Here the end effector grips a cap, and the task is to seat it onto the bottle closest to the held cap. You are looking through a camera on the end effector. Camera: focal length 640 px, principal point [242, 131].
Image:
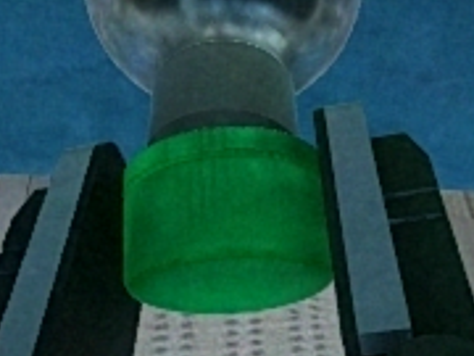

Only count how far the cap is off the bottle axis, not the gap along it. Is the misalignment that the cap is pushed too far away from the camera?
No

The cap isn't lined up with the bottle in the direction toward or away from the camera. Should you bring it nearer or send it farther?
Farther

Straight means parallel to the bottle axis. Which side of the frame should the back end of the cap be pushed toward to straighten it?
Left

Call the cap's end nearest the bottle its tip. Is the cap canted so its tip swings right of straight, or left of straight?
Left

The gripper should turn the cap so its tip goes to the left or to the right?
So the tip goes to the right.

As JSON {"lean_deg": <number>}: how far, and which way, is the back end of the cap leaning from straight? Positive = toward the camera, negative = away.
{"lean_deg": -10.4}

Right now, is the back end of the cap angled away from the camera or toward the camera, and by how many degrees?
Away from the camera, 10.4 degrees

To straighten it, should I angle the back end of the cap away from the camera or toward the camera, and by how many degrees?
Toward the camera, 10.4 degrees
